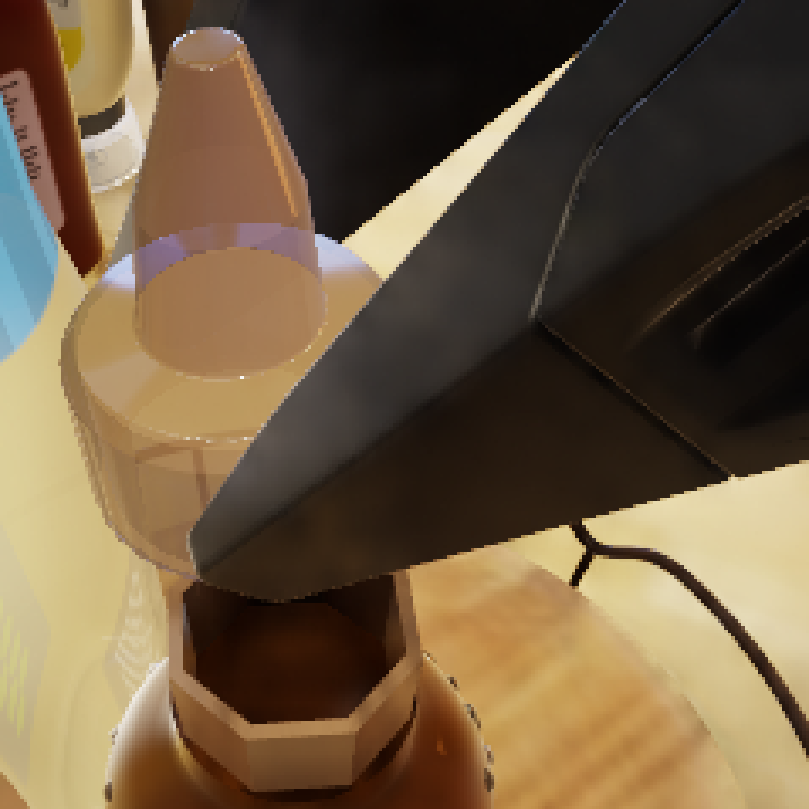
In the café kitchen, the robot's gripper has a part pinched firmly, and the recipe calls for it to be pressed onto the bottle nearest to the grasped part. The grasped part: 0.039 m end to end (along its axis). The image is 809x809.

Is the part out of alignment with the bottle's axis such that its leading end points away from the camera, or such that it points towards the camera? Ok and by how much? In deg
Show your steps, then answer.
If it were straight, the part would be seen about 42° from end-on
It's seen about 42° from end-on
Its top leans 42 - 42 = 0°
Answer: 0°
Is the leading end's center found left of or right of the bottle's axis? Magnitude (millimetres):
3.6 mm left
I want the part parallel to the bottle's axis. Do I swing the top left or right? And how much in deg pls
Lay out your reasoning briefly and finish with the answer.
Leading end at [242, 461]
30 mm back along its center line: [217, 176]
If it were straight, that would be at [216, 178]
The difference has a component of 1.4 px right
At about 13.98 px/mm, that's 1.4 / 13.98 = 0.1 mm
Its top leans asin(0.1 / 30) = 0° that way
Answer: 0°
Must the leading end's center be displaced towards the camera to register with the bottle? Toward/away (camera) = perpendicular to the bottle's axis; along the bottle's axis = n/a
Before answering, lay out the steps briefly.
Leading end at [242, 461], bottle at [290, 622]
Gap along the axis ≈ 3.9 mm
Pushed straight on, it lands at [245, 486]
Its miss has a component of 138.8 px away from the camera
Scale that way ≈ 8.2 px/mm
Offset = 138.8 / 8.2 = 16.9 mm
Answer: yes
